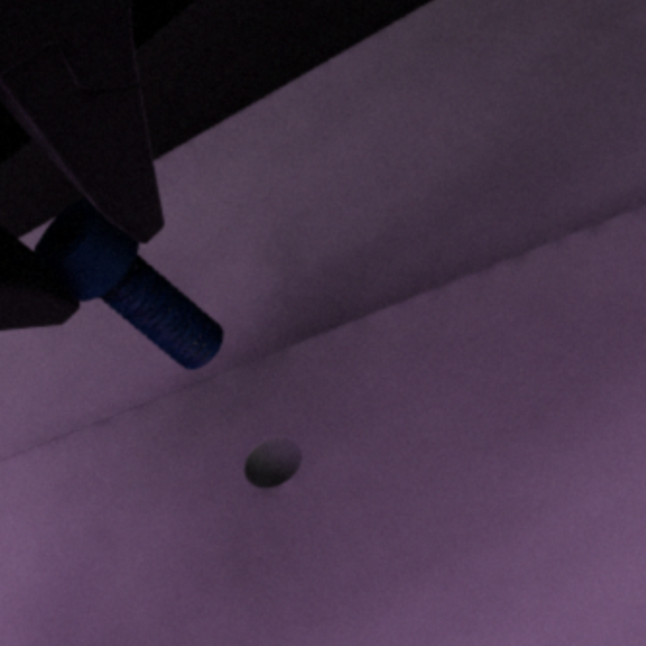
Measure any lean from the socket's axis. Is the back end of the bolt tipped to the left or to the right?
left
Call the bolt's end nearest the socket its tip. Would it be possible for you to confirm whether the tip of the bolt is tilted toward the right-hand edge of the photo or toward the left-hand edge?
It is tilted toward the right-hand edge.
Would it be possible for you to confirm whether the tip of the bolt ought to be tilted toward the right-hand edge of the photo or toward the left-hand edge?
It ought to be tilted toward the left-hand edge.
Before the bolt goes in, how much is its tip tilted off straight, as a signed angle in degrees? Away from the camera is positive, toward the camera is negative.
-2°
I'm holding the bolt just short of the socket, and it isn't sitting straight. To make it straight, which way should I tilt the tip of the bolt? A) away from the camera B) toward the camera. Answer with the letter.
A
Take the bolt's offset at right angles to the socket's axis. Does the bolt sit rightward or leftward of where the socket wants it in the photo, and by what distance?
Rightward, 3.7 mm
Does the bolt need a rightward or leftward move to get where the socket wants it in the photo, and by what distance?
Leftward, 3.7 mm
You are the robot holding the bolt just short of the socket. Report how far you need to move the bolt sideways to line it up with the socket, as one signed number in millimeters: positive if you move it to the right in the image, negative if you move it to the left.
-3.7 mm
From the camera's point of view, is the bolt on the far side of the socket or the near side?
The far side
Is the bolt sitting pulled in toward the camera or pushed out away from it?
Pushed out away from the camera, 3.3 mm.
